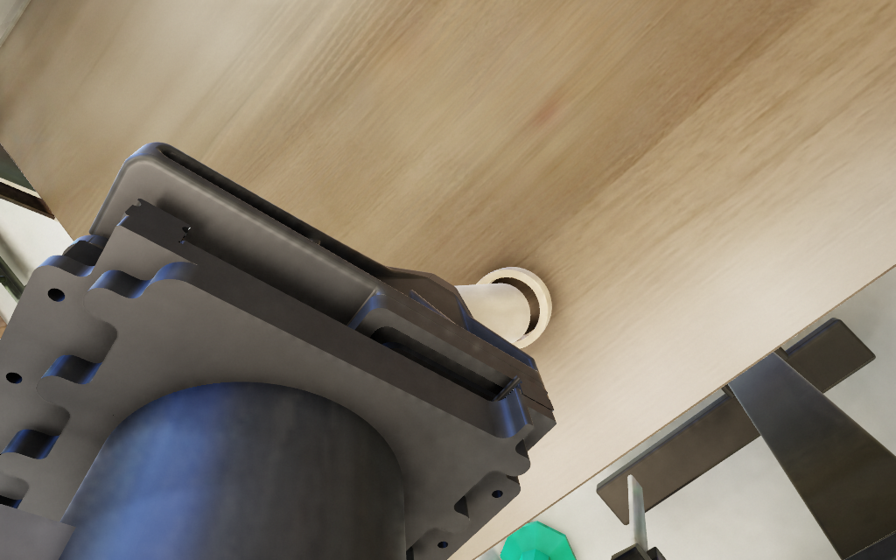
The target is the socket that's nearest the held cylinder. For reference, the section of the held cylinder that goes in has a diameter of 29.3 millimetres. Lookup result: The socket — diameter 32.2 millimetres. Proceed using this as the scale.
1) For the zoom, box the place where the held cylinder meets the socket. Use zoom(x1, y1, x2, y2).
zoom(450, 240, 580, 370)
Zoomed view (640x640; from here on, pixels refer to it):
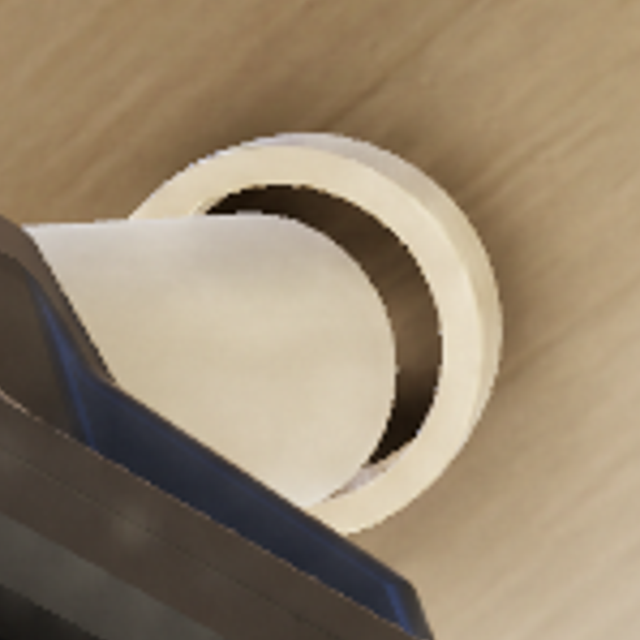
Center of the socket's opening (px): [281, 345]
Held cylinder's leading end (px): [255, 363]
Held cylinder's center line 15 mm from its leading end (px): [191, 375]
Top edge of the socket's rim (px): [283, 184]
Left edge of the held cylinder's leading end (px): [119, 354]
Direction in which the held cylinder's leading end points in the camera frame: [0.48, -0.02, 0.88]
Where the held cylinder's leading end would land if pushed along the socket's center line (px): [280, 345]
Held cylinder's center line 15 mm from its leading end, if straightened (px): [220, 389]
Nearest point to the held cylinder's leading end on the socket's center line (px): [256, 363]

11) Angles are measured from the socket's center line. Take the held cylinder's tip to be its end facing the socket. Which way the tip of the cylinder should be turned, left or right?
It should be turned to the left.

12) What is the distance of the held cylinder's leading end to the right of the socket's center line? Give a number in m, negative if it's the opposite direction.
-0.0002

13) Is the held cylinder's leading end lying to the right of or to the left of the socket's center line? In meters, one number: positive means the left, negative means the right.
0.0002

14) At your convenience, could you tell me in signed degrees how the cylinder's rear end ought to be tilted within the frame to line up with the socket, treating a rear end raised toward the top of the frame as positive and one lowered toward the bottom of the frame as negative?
-4°

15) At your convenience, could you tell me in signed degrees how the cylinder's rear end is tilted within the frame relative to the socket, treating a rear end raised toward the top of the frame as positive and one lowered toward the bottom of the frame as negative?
+4°
